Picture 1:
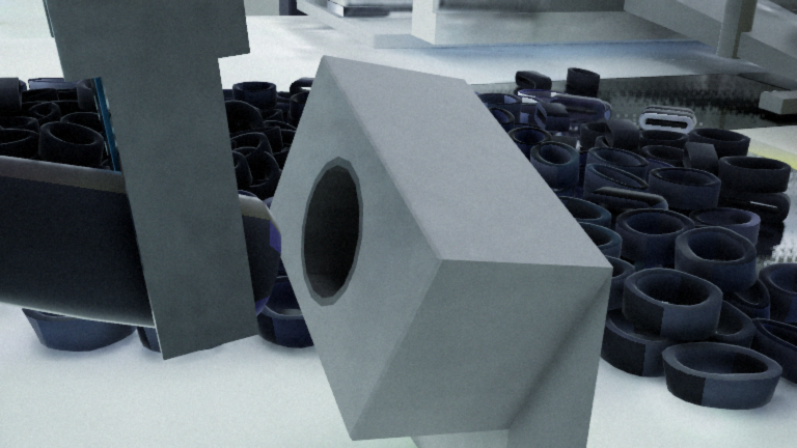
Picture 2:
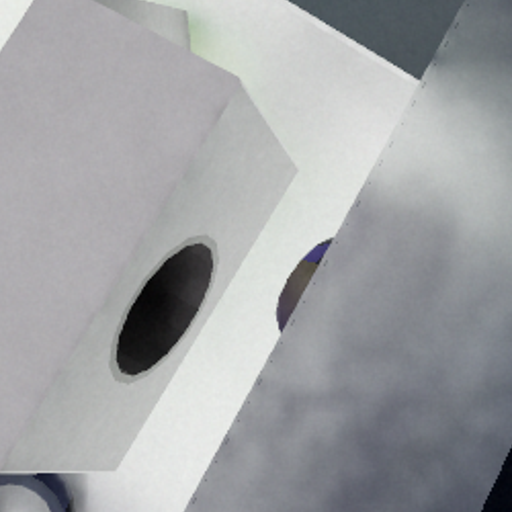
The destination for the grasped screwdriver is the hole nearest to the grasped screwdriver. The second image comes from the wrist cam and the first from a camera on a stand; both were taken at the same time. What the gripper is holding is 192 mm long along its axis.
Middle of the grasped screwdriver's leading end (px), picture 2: (309, 283)
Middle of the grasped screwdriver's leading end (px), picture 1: (260, 268)
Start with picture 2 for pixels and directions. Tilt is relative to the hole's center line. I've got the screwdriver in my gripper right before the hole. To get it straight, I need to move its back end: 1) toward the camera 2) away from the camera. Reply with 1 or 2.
2
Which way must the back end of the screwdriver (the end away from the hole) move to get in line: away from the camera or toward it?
Away from the camera
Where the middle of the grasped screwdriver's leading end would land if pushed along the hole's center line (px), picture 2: (210, 226)
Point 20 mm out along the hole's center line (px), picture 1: (245, 226)
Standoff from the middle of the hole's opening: 22 mm
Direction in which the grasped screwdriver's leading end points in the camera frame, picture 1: [0.84, 0.18, 0.52]
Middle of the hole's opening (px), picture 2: (166, 309)
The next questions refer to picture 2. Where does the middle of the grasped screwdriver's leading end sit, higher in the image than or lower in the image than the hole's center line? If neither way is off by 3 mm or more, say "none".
Higher
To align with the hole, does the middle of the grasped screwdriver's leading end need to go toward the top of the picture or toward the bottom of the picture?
Down
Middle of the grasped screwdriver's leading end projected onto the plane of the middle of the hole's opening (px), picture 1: (358, 272)
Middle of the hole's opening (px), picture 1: (329, 231)
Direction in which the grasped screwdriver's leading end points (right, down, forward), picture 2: [-0.80, -0.48, 0.35]
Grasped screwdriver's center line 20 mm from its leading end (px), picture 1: (161, 252)
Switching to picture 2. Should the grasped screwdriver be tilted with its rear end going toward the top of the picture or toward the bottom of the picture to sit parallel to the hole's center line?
Up
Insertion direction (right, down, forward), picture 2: [-0.85, -0.47, 0.24]
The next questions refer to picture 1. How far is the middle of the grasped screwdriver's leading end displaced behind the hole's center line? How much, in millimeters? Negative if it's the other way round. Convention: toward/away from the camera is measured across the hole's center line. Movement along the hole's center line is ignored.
-16
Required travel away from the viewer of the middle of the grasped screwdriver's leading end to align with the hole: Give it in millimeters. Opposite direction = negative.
16
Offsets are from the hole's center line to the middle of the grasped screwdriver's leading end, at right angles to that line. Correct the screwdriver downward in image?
No
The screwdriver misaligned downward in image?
Yes
